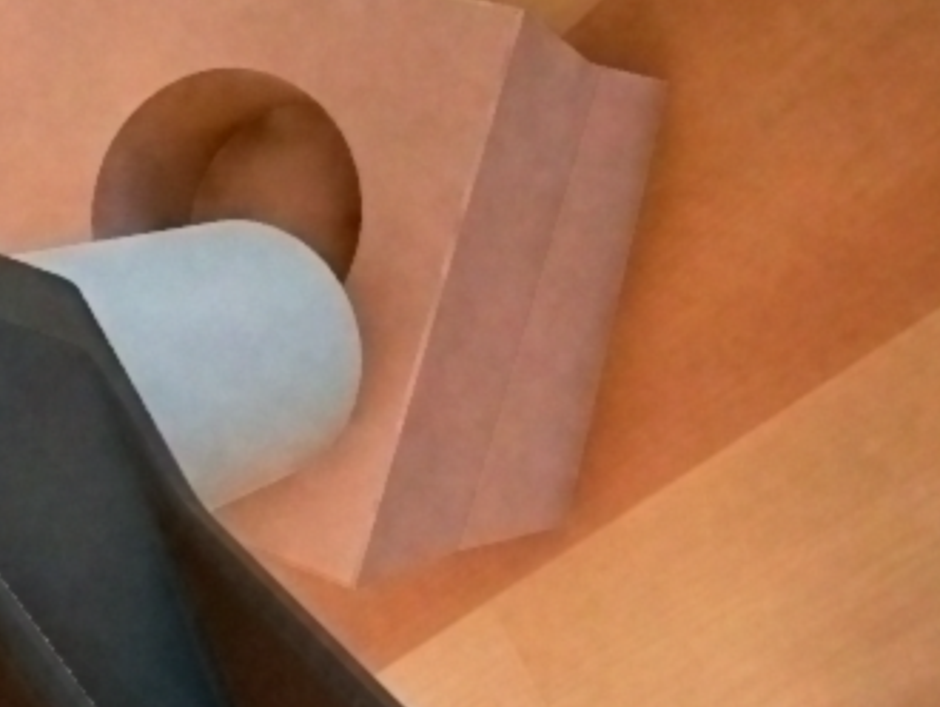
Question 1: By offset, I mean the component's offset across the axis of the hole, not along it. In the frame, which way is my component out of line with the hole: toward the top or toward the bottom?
bottom

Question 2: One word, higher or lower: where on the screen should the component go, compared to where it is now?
higher

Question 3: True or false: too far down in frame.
True

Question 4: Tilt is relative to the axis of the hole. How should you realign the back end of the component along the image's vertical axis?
Tilt it up

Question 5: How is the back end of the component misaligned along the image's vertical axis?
Tilted down

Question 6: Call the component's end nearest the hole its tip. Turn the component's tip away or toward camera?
away

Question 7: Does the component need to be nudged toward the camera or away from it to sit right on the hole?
Away from it

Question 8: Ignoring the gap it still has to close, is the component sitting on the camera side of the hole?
Yes

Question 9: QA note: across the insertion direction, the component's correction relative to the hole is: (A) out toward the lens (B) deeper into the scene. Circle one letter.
B
